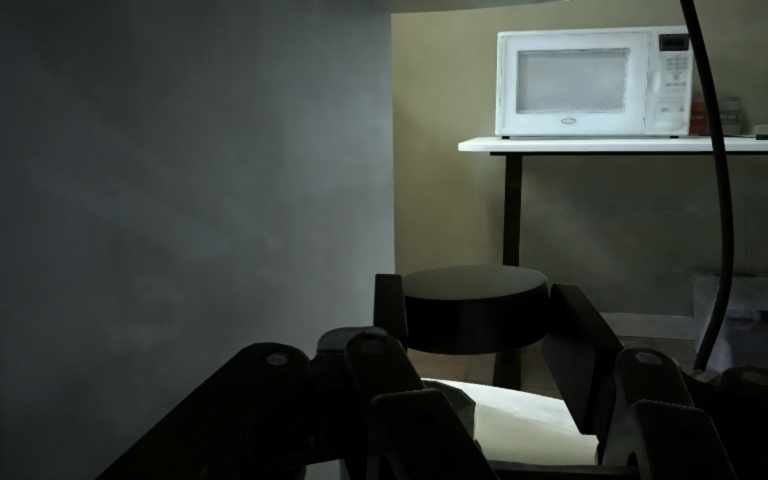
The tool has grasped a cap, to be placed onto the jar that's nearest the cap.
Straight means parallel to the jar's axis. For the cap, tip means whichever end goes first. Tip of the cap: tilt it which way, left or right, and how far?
4° to the left

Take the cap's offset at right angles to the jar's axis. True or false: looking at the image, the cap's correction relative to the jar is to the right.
False

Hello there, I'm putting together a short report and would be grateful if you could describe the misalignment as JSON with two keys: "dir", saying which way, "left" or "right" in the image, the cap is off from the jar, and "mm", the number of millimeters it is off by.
{"dir": "right", "mm": 17}
